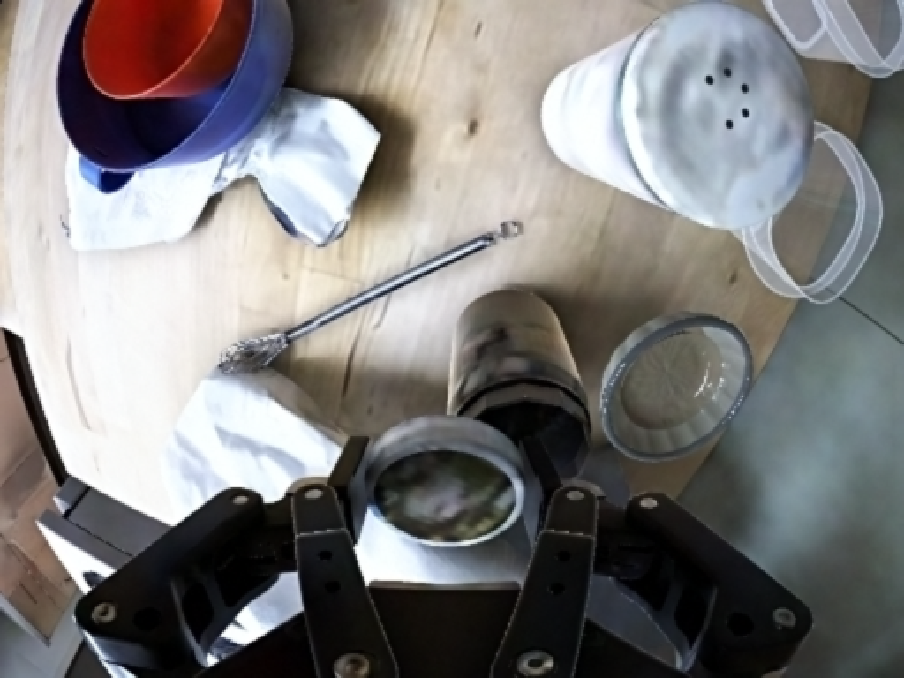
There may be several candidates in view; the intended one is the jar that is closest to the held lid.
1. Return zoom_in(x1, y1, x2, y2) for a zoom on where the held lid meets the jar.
zoom_in(220, 178, 720, 678)
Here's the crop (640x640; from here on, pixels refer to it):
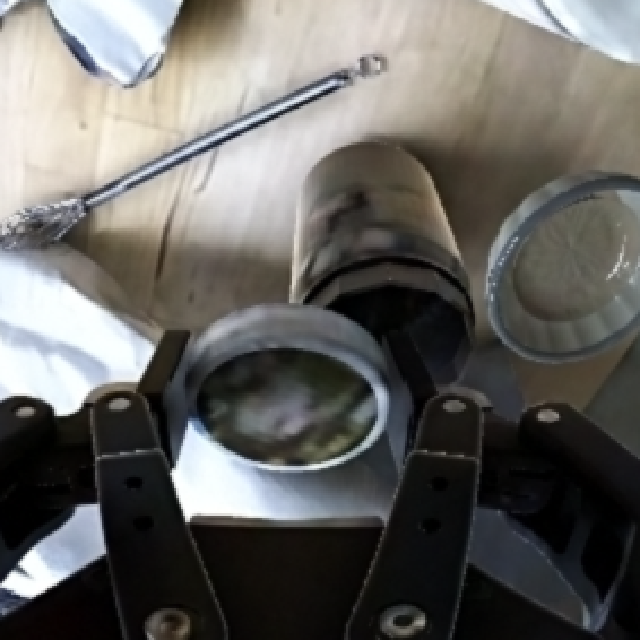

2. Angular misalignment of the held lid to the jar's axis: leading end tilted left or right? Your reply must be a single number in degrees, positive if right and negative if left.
-1

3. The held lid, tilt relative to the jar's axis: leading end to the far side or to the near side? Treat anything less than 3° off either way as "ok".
ok

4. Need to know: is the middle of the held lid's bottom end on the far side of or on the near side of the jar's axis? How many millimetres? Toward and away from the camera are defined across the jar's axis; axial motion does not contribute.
far side, 5.3 mm

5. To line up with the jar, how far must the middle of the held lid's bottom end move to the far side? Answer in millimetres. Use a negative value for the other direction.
-5.3

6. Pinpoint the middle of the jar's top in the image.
(388,354)

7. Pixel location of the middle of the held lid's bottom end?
(287,380)

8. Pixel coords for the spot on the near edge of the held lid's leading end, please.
(279,300)

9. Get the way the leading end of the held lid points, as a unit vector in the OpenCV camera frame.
[0.02, -0.47, 0.88]

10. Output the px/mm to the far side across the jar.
2.7

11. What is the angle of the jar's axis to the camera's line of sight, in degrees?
43°

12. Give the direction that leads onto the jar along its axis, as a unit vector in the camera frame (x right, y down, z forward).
[0.04, -0.46, 0.89]

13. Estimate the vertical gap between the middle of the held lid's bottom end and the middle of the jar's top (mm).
3.4 mm

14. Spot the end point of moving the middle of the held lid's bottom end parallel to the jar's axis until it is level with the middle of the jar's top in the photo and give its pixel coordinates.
(288,372)
